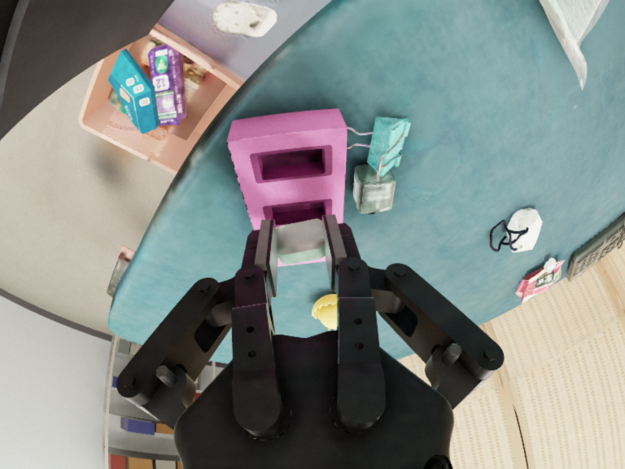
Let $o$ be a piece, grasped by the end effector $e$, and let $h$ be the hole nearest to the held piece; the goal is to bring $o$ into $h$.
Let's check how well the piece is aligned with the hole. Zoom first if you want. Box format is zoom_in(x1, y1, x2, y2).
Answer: zoom_in(220, 160, 340, 280)
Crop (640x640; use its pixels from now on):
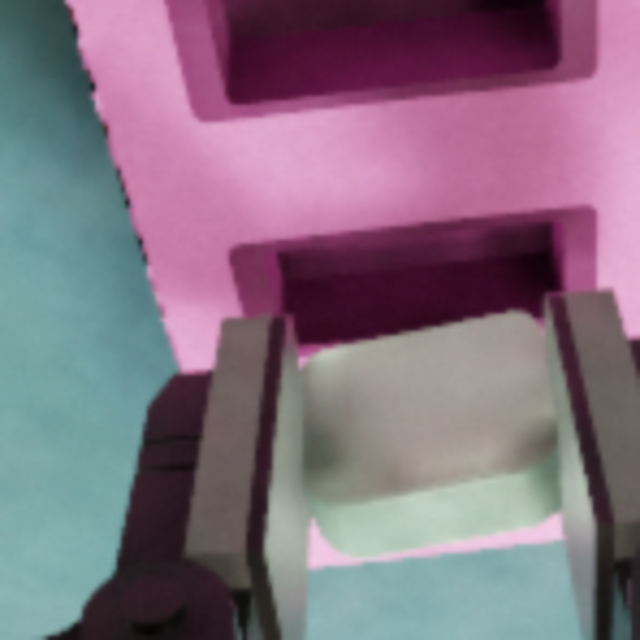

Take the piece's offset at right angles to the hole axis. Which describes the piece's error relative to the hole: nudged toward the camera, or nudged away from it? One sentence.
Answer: It's nudged away from the camera.

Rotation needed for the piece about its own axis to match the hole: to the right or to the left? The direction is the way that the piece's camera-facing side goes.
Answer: Right

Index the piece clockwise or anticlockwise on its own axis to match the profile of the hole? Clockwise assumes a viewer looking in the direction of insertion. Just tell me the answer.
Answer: Clockwise

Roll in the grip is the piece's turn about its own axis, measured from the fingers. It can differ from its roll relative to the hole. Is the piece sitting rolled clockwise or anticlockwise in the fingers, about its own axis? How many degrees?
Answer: 9° anticlockwise

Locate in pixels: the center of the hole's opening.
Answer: (418, 286)

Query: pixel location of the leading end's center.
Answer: (425, 360)

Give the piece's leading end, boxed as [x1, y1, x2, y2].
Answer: [299, 306, 548, 411]

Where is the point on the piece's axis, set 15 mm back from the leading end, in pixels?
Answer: (435, 468)

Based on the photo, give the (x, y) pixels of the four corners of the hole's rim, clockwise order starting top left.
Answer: (261, 253), (563, 219), (565, 316), (283, 348)

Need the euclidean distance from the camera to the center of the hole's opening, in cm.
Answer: 16.1 cm

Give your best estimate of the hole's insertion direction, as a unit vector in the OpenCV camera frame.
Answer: [-0.11, -0.77, 0.62]

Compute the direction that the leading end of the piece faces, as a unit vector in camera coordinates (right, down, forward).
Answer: [-0.10, -0.75, 0.66]

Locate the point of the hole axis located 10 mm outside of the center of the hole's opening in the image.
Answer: (425, 354)

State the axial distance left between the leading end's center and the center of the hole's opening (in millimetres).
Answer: 8

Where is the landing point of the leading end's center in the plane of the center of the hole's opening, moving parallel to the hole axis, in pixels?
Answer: (419, 304)

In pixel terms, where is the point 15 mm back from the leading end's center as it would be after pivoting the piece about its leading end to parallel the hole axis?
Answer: (437, 471)
